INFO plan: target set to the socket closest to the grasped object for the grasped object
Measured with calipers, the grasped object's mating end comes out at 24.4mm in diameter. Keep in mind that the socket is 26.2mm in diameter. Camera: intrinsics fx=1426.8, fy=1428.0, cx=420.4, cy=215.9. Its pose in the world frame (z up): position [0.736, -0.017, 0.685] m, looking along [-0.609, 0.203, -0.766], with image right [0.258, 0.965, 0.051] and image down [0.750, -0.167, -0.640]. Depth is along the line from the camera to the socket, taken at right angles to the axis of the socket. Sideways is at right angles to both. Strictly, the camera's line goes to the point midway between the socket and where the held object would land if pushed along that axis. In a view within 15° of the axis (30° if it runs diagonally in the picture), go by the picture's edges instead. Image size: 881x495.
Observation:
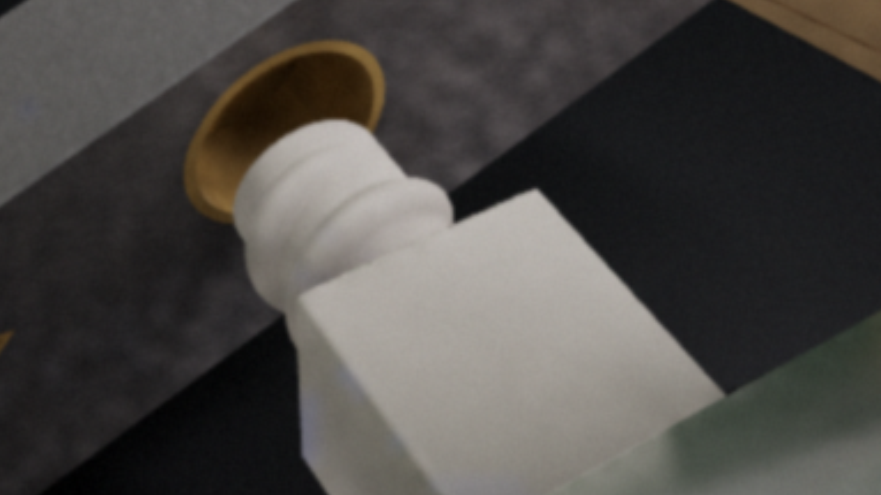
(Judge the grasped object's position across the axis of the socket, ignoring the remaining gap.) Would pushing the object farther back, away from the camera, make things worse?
No

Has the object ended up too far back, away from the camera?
No

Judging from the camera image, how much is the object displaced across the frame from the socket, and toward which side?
2.1 mm toward the left

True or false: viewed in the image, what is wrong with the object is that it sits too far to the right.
False

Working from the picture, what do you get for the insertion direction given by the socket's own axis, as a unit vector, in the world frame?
[-0.94, -0.33, 0.00]

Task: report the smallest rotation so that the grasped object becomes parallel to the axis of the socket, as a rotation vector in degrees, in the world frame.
[-1, 2, 2]

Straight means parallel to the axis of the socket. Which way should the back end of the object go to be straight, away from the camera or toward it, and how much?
Away from the camera, 3 degrees.

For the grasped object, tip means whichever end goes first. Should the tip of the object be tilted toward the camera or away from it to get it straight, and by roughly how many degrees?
Toward the camera, 3°

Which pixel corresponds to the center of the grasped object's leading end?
(304, 183)

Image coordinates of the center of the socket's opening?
(287, 135)

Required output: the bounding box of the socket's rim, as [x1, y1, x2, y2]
[196, 51, 374, 213]

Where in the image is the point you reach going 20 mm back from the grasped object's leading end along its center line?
(390, 294)

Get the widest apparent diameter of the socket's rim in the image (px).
207

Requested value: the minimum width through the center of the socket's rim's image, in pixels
123

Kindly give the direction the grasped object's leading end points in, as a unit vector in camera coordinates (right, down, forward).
[-0.53, -0.64, 0.55]

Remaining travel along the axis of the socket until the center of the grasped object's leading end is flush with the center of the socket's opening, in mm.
9.4 mm

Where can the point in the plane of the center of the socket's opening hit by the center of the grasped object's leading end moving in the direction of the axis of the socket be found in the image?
(265, 135)

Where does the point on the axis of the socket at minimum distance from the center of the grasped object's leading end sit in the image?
(327, 182)

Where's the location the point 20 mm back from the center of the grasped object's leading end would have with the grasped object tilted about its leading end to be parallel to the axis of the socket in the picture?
(396, 294)
